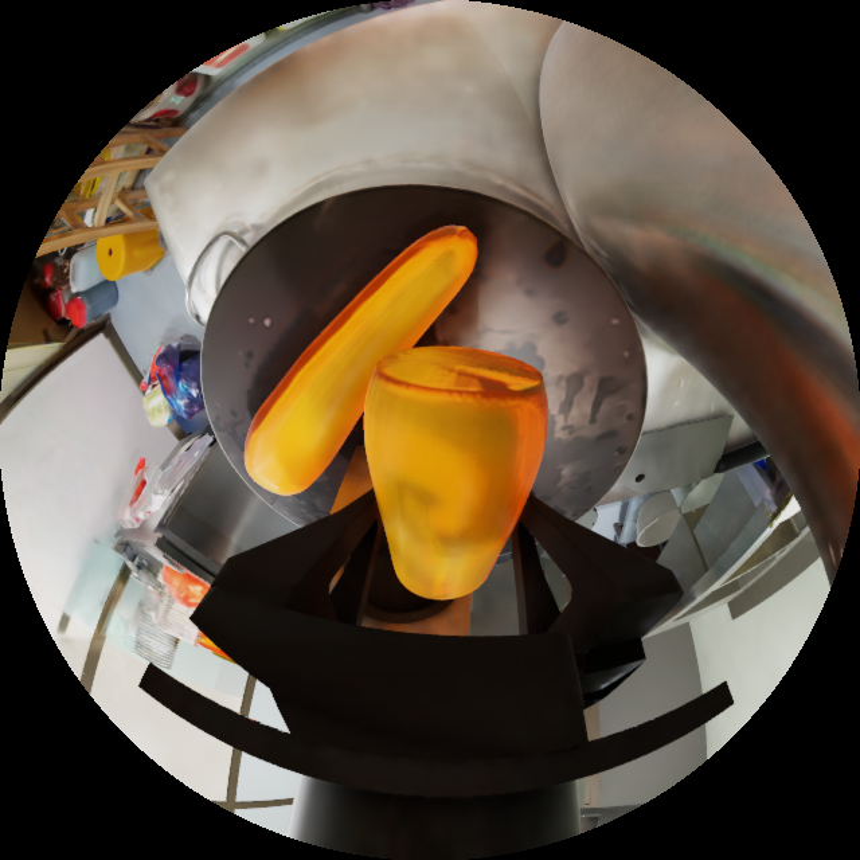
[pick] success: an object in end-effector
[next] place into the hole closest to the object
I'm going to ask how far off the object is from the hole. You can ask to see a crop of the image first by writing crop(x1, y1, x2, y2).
crop(220, 260, 630, 670)
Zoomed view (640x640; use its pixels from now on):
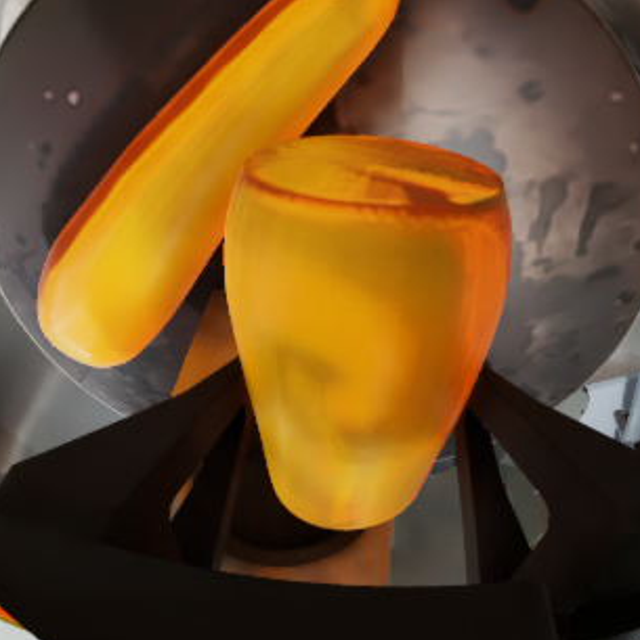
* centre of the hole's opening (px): (286, 485)
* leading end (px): (347, 472)
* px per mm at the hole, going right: 3.1
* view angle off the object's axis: 35°
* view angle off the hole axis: 23°
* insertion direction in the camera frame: [-0.01, 0.76, 0.65]
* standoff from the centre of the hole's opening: 12 mm
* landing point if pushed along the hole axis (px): (345, 487)
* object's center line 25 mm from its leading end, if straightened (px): (352, 433)

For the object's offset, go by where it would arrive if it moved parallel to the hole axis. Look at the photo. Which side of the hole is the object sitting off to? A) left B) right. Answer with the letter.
B

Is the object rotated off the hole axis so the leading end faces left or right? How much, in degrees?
2° left

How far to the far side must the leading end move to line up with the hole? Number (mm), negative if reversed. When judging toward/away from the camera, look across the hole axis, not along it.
1

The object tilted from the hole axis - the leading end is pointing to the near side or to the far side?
near side
